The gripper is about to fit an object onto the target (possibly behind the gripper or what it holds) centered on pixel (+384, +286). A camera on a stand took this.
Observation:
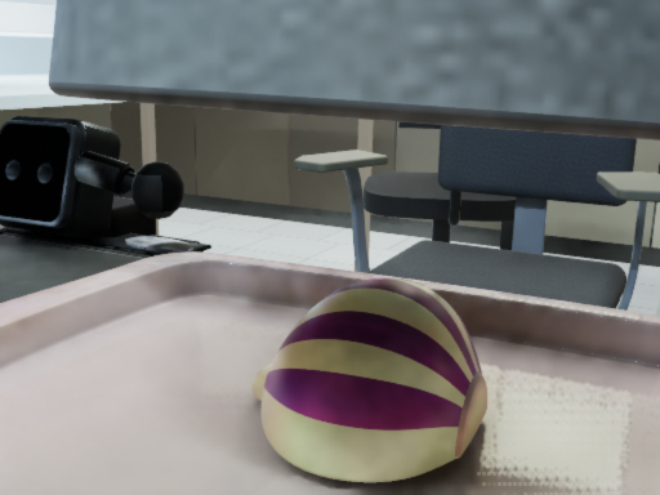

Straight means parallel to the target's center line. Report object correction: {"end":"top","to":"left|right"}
{"end":"top","to":"left"}
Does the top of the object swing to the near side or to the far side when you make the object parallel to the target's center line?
near side
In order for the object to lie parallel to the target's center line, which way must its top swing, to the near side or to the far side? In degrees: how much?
near side, 5°
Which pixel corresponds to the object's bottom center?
x=397, y=122
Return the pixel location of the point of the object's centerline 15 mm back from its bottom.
x=403, y=41
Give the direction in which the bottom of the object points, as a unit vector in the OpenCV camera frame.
[-0.07, 0.98, 0.17]
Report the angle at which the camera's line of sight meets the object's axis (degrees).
90°
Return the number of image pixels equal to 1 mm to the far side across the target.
1.4
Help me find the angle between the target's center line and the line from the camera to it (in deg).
73°
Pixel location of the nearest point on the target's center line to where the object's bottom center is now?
x=390, y=122
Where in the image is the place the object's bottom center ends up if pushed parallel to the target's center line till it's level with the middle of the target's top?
x=390, y=289
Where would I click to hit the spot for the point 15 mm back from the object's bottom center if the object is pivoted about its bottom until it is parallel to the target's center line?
x=400, y=41
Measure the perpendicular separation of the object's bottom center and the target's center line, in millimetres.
1.8 mm
